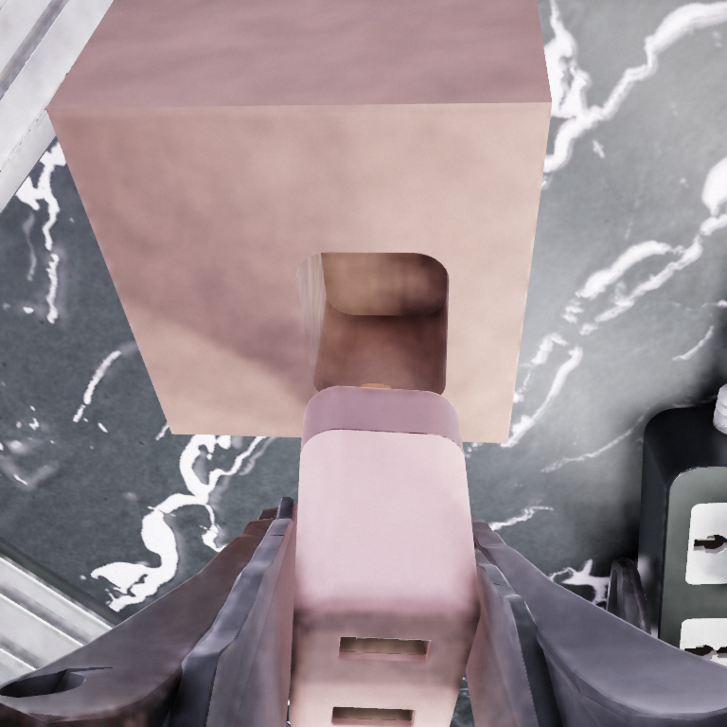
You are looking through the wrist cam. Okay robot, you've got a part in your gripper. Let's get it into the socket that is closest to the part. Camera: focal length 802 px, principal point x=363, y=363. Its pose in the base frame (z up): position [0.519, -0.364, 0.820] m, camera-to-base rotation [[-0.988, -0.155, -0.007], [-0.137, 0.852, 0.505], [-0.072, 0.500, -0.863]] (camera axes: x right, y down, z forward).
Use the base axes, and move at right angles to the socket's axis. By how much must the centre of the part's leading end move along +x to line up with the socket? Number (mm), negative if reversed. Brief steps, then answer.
Move right ≈ -0.7 mm, along [-1.00, -0.07, -0.02]
Move farther from the camera ≈ -14.2 mm, along [-0.06, 0.95, -0.31]
x: -0.7 × -1.0 + -14.2 × -0.06 = 1.6 mm
Answer: 1.6
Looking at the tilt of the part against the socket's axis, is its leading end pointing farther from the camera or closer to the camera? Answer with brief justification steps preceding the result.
If it were straight, the part would be seen about 52° from end-on
It's seen about 41° from end-on
Its tail end leans 52 - 41 = 11° closer to the camera, so its leading end points farther from the camera
Answer: farther
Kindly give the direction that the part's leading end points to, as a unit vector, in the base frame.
[0.09, -0.12, -0.99]
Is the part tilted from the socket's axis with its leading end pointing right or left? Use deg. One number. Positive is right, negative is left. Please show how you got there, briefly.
Leading end at x=372, y=409
50 mm back along its center line: x=377, y=620
If it were straight, that would be at x=352, y=648
The difference has a component of 21.3 px right
At about 6.26 px/mm, that's 21.3 / 6.26 = 3.4 mm
Its tail end leans asin(3.4 / 50) = 4° that way, so its leading end points left
Answer: -4
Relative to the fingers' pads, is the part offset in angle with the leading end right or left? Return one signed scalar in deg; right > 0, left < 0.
1
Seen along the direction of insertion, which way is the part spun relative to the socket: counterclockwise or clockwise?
It's spun clockwise.
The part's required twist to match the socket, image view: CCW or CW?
CCW
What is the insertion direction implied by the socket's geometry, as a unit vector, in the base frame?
[0.04, -0.31, -0.95]
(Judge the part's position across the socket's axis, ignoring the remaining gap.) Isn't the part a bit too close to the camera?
No
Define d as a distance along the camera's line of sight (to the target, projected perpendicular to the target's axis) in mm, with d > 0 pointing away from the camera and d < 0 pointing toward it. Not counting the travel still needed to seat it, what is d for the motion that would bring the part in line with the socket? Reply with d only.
-14.2
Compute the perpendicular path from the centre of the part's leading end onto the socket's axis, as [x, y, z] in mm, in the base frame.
[1.6, -13.4, 4.4]
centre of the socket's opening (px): x=375, y=335
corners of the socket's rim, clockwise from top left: x=292, y=252, x=450, y=252, x=445, y=404, x=315, y=401
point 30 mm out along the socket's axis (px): x=364, y=460
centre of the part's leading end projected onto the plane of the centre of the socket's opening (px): x=375, y=381
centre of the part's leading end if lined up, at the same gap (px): x=373, y=363
